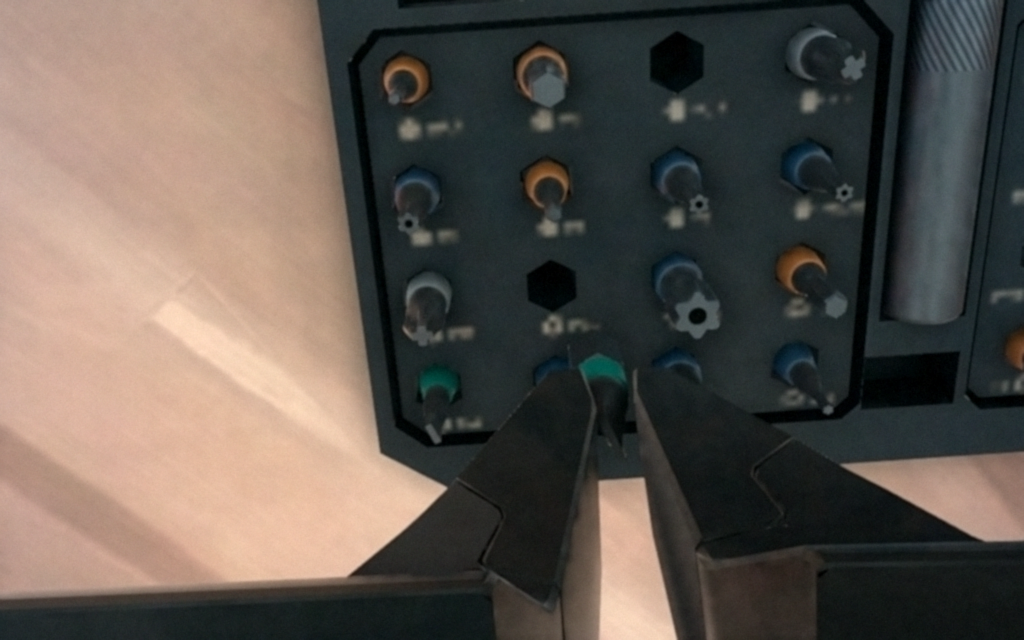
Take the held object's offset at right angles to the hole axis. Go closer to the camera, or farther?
Closer.
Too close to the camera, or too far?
Too far.
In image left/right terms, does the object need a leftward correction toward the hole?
Yes
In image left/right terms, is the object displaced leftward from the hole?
No
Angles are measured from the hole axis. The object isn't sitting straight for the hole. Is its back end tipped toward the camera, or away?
Toward
